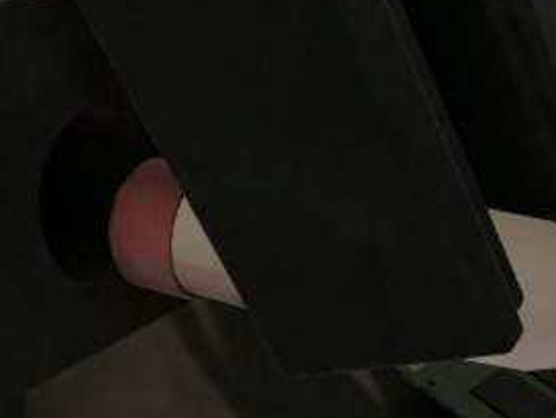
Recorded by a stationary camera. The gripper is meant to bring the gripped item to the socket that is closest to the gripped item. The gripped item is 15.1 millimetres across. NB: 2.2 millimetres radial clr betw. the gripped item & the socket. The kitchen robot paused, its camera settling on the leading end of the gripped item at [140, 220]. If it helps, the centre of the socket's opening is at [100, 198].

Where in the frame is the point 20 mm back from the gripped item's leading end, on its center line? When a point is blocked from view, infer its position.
[294, 249]

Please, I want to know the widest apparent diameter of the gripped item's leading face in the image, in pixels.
129

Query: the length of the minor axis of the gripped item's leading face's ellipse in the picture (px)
73

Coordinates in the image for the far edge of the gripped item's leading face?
[175, 221]

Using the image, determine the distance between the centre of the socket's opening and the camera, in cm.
12.2 cm

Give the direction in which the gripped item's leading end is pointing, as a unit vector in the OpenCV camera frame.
[-0.82, -0.16, 0.55]

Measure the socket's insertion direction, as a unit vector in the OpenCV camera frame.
[-0.79, -0.07, 0.62]

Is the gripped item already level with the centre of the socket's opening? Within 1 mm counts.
yes

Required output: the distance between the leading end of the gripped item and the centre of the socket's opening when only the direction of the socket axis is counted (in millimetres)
0.7

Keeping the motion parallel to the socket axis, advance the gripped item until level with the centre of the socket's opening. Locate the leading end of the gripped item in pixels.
[135, 219]

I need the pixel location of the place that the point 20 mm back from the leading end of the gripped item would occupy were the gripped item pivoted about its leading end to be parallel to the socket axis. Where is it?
[289, 231]

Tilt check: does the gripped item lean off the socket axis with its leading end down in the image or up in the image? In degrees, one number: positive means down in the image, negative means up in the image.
-5

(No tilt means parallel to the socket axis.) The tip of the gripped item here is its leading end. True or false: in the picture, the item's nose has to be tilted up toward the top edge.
False

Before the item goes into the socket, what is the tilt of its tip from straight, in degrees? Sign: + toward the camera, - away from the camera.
+4°

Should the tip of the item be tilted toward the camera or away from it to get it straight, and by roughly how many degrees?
Away from the camera, 4°

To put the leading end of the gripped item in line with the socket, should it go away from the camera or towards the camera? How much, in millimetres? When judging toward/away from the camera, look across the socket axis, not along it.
6.3 mm towards

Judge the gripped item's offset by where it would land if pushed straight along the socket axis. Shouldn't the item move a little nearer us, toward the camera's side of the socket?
Yes
